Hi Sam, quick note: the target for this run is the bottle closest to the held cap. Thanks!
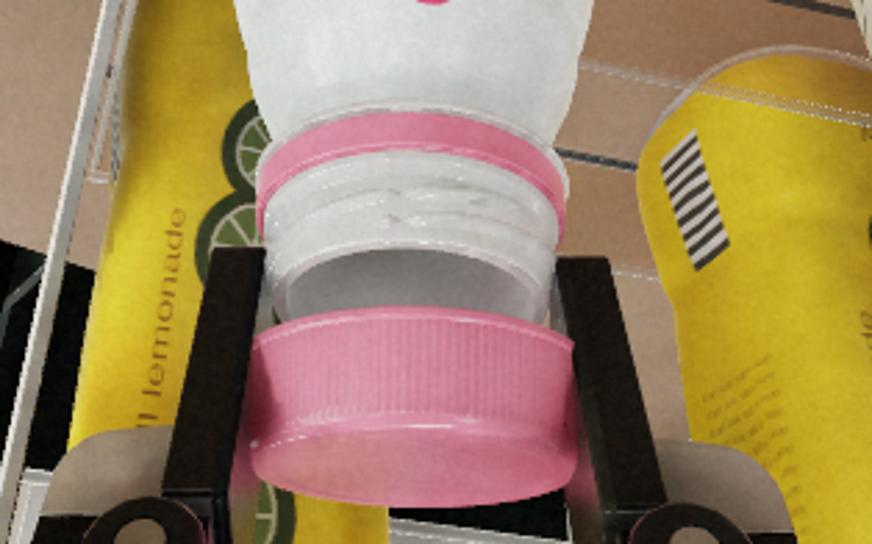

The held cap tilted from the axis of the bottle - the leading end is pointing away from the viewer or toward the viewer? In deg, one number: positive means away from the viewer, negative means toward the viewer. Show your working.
If it were straight, the held cap would be seen about 67° from end-on
It's seen about 73° from end-on
Its rear end leans 73 - 67 = 6° away from the viewer, so its leading end points toward the viewer
=> -6
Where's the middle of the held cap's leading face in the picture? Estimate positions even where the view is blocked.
[412, 364]
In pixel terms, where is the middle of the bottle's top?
[409, 309]
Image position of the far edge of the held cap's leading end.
[411, 412]
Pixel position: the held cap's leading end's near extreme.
[413, 305]
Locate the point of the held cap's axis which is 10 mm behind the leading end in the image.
[413, 454]
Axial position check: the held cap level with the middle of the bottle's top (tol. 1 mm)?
No
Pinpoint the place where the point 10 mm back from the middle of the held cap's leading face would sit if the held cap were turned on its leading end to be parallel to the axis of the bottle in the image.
[411, 451]
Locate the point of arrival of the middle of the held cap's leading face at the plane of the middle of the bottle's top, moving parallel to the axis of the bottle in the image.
[412, 308]
